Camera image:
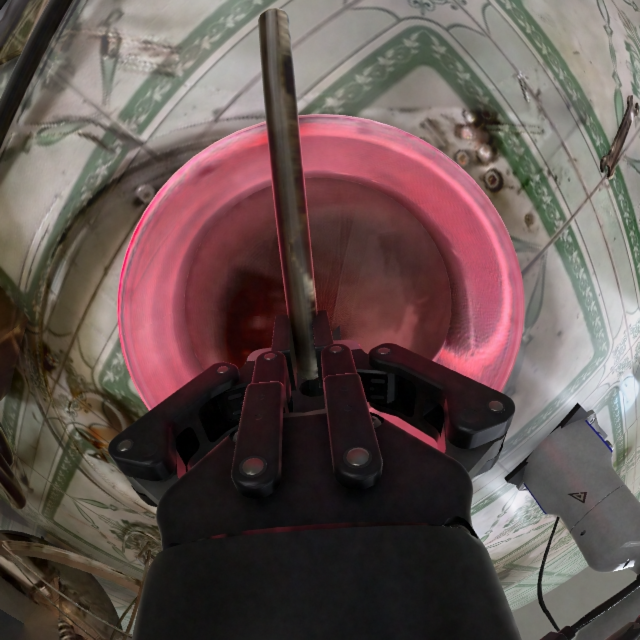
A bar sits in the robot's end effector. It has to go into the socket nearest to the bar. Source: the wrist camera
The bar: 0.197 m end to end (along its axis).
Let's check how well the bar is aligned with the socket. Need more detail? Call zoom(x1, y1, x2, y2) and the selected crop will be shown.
zoom(260, 300, 390, 430)
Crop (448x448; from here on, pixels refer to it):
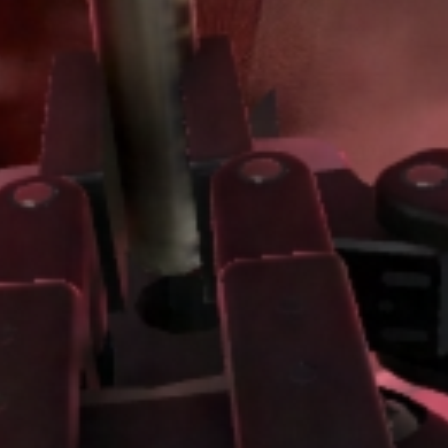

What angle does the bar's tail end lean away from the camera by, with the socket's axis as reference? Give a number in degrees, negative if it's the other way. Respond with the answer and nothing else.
3

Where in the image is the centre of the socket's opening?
(187, 301)

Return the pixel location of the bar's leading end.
(173, 265)

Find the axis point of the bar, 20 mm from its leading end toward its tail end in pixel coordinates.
(159, 154)

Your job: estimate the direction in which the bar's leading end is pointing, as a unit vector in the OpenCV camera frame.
[0.09, 0.93, 0.37]

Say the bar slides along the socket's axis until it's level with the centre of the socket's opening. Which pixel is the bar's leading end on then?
(175, 297)

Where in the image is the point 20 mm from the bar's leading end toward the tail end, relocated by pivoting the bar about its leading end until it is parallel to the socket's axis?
(163, 157)

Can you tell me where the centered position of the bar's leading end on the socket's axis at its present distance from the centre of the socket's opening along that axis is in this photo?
(184, 270)
